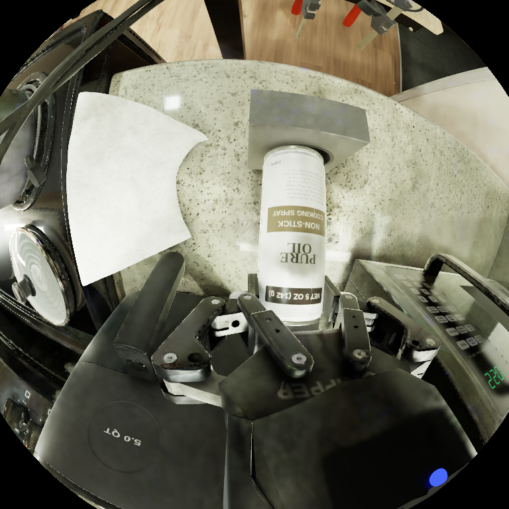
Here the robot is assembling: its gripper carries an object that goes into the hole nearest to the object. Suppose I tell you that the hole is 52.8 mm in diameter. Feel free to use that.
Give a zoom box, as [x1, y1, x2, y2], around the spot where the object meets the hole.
[130, 90, 410, 370]
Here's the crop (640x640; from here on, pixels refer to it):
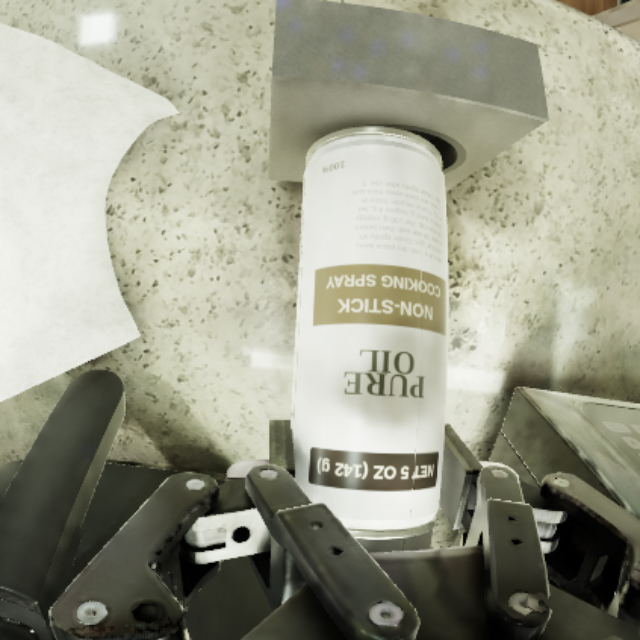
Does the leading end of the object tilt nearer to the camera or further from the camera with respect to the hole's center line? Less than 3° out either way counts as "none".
further
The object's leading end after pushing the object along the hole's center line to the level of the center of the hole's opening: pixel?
(373, 149)
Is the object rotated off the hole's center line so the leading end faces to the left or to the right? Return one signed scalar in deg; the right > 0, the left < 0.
-0.6
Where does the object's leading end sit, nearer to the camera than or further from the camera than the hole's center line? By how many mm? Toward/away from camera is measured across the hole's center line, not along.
nearer, 7 mm
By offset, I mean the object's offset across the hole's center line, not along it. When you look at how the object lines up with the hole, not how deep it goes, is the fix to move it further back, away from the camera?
Yes
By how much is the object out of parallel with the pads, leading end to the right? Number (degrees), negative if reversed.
+1.3
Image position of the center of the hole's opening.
(390, 155)
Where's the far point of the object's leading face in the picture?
(375, 191)
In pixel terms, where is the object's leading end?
(374, 162)
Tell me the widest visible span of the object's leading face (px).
136 px
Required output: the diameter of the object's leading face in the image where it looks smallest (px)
66 px
